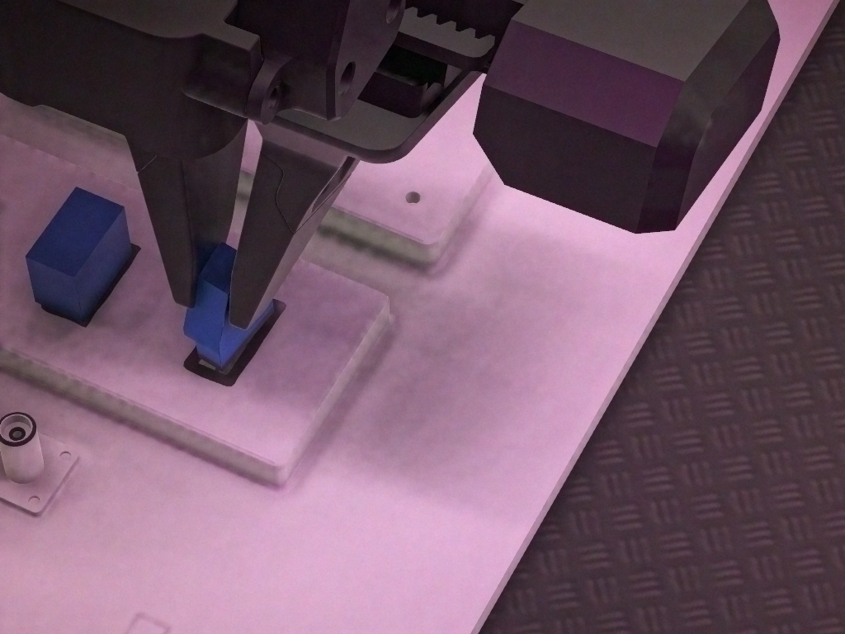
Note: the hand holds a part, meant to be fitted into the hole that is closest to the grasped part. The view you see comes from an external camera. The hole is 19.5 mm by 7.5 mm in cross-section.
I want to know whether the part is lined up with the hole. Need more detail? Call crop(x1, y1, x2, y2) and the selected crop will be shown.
crop(140, 220, 320, 400)
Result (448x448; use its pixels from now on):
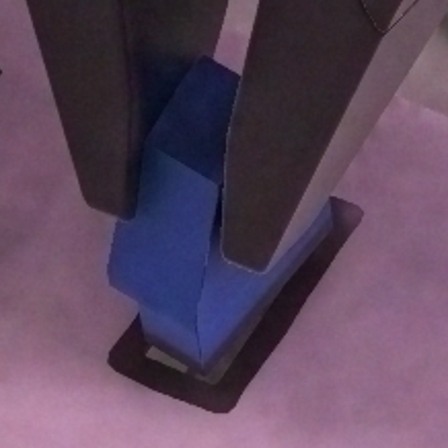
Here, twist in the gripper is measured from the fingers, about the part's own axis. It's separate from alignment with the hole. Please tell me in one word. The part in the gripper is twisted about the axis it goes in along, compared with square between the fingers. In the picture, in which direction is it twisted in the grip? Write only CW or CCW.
CW
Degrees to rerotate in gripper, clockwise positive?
-10°
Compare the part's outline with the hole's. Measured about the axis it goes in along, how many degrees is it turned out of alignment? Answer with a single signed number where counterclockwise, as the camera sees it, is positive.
-8 degrees
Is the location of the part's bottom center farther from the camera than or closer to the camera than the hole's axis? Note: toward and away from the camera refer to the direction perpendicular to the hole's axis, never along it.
Closer
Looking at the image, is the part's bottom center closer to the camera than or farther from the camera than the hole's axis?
Closer
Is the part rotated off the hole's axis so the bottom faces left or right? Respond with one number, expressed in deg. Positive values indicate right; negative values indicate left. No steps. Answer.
2
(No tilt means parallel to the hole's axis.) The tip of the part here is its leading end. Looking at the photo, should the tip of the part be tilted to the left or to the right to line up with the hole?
To the left.
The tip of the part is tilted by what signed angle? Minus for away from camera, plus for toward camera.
-3°
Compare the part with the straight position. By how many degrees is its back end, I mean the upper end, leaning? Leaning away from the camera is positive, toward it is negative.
-3°
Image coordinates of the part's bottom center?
[239, 283]
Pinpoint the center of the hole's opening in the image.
[234, 288]
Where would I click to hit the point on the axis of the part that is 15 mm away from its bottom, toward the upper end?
[223, 190]
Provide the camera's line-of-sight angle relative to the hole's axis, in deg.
35
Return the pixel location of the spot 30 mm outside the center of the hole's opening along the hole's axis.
[212, 80]
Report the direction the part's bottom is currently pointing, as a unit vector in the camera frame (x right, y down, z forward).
[0.03, 0.53, 0.85]
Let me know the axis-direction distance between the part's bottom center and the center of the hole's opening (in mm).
1.7
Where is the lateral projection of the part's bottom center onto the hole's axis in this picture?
[233, 276]
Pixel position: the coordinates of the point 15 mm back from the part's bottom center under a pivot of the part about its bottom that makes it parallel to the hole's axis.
[229, 181]
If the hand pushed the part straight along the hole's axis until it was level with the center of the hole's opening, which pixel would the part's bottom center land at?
[240, 294]
